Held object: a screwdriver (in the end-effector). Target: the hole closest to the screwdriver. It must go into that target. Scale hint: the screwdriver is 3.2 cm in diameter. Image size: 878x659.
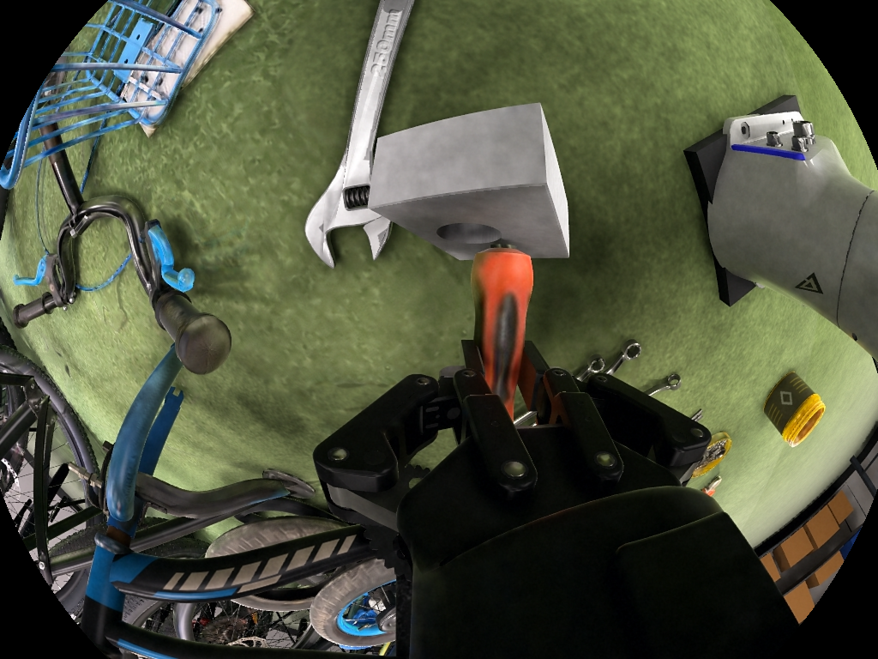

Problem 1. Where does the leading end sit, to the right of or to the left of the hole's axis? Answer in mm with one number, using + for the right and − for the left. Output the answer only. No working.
+17.4

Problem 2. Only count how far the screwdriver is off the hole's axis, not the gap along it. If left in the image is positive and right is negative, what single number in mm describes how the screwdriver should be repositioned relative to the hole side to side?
+17.4 mm

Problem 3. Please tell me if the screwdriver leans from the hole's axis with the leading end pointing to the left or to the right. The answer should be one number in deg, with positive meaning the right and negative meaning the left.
0

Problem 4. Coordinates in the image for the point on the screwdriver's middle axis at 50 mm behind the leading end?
[498, 342]

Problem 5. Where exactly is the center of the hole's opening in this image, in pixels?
[469, 234]

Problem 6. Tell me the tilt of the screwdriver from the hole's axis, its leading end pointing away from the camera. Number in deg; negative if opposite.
-8

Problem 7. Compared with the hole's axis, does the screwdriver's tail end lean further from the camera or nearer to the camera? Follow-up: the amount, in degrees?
further, 8°

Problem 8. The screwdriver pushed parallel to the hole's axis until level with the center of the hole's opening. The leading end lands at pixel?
[503, 237]

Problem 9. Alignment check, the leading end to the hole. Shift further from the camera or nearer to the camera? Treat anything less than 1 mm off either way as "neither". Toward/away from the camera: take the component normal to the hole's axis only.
nearer

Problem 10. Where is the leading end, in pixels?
[502, 246]
